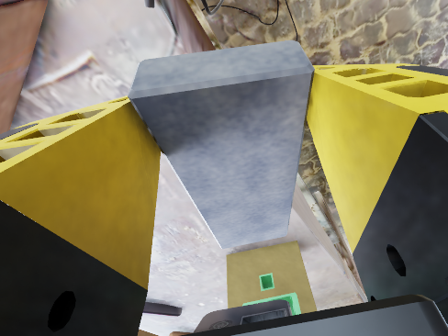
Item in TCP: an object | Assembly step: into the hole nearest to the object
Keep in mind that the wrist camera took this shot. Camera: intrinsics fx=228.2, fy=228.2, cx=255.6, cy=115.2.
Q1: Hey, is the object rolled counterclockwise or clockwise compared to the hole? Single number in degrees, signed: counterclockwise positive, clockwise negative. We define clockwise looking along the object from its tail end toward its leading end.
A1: 1
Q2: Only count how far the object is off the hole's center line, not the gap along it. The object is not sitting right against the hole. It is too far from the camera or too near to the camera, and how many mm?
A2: Too far from the camera, by 7.4 mm.
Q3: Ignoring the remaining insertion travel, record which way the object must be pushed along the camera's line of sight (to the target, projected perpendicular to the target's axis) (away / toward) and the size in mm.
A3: Toward, 7.4 mm
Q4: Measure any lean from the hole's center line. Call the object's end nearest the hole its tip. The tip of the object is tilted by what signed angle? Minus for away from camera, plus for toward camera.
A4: -13°
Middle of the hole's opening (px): (271, 310)
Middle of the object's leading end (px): (252, 230)
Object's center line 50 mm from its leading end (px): (248, 209)
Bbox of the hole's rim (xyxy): [247, 295, 295, 326]
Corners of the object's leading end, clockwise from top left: (219, 225), (281, 213), (287, 236), (220, 249)
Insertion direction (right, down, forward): [0.12, 0.82, 0.56]
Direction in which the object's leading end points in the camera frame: [0.05, 0.68, 0.73]
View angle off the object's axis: 17°
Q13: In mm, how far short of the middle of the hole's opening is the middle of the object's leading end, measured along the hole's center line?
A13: Unclear at this size: about 145 to 184 mm. A closer look would settle it.
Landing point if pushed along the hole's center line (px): (269, 303)
